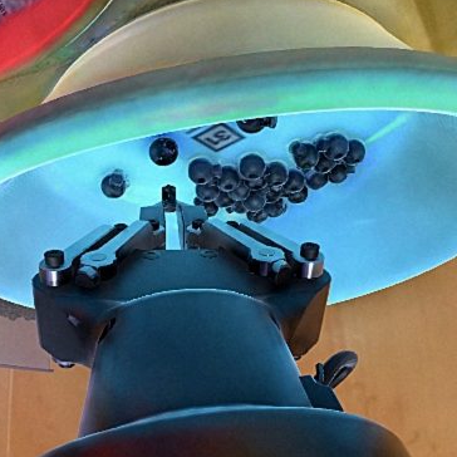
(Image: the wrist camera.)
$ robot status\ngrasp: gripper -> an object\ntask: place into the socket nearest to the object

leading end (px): (168, 185)
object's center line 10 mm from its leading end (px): (169, 201)
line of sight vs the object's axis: 64 deg
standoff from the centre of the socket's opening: 14.6 mm
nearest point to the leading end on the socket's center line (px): (164, 183)
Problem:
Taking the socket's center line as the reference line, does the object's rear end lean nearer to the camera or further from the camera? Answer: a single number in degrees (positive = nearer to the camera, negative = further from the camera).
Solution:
0
